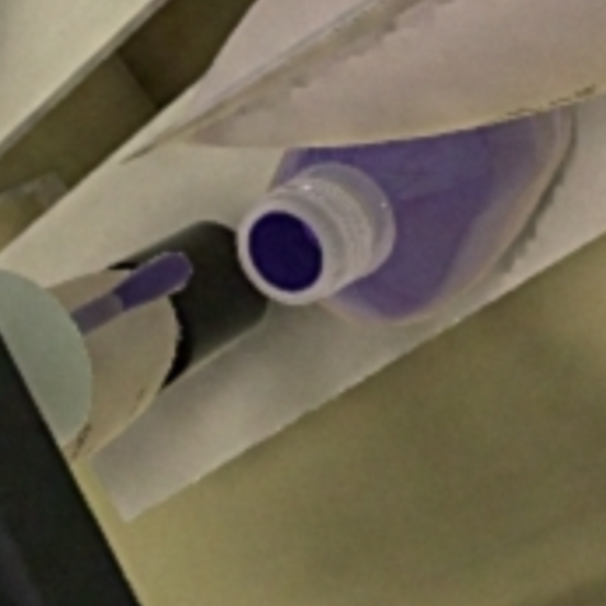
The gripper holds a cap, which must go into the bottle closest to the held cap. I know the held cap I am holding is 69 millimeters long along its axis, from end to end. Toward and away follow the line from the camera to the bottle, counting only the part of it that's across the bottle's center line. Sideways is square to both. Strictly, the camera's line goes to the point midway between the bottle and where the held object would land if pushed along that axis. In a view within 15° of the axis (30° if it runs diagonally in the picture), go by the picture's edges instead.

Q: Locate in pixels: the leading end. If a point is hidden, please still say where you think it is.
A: [179, 266]
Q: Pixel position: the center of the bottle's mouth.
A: [283, 252]
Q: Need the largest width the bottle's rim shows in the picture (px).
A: 85 px
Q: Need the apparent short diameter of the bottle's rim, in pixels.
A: 68 px
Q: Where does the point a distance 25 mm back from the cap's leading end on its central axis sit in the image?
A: [33, 348]
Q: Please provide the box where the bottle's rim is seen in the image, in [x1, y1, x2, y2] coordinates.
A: [247, 212, 321, 292]
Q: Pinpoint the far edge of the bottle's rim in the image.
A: [254, 268]
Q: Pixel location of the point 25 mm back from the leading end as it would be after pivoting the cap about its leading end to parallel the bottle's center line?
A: [32, 346]
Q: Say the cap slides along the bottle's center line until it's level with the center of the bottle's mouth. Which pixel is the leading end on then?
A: [246, 229]
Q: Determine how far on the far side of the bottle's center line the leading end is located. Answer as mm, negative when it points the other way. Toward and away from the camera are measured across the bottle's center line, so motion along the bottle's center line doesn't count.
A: 2.6
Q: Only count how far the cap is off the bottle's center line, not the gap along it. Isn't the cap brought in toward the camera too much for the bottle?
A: No
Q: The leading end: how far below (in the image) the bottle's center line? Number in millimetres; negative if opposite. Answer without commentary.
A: -4.1
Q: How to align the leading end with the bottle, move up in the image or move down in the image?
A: Down
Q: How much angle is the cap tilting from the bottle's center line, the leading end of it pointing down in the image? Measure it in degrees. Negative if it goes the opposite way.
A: -0.4
